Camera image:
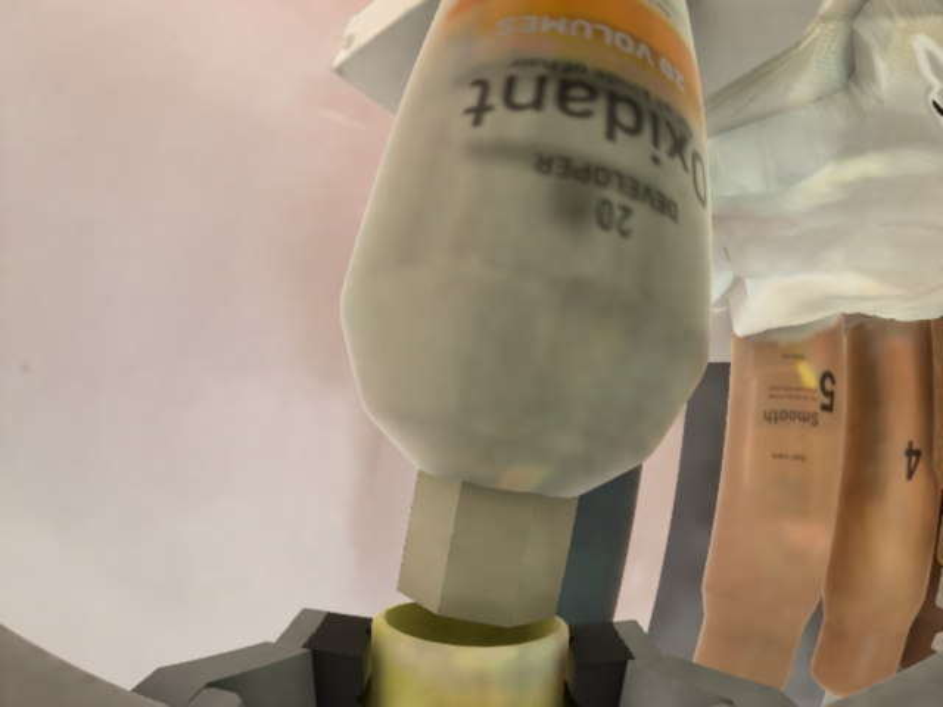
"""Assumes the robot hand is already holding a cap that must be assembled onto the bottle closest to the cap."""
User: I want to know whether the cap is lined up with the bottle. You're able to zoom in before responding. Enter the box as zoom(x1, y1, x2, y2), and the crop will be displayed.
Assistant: zoom(340, 407, 640, 707)
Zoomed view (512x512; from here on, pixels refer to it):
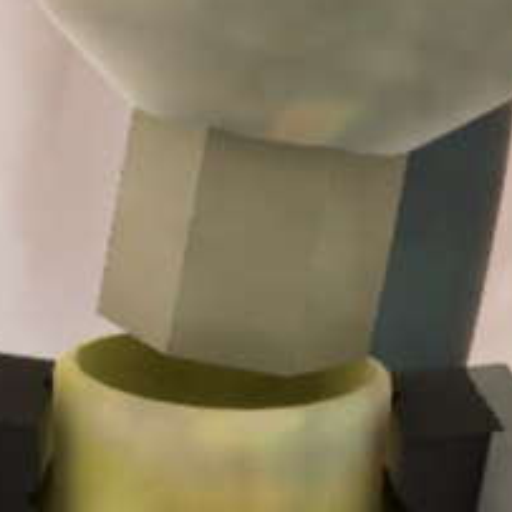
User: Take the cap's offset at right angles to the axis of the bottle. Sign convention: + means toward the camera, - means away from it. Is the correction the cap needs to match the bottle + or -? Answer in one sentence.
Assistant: The correction is -.
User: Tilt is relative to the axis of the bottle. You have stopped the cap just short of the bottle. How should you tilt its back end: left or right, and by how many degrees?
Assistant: Left, 8°
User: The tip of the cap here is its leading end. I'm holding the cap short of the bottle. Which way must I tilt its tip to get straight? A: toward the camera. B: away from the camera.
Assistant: A
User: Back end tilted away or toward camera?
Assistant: toward
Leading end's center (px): [223, 362]
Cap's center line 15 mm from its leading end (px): [216, 491]
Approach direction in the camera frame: [0.17, -0.96, 0.21]
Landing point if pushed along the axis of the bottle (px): [230, 329]
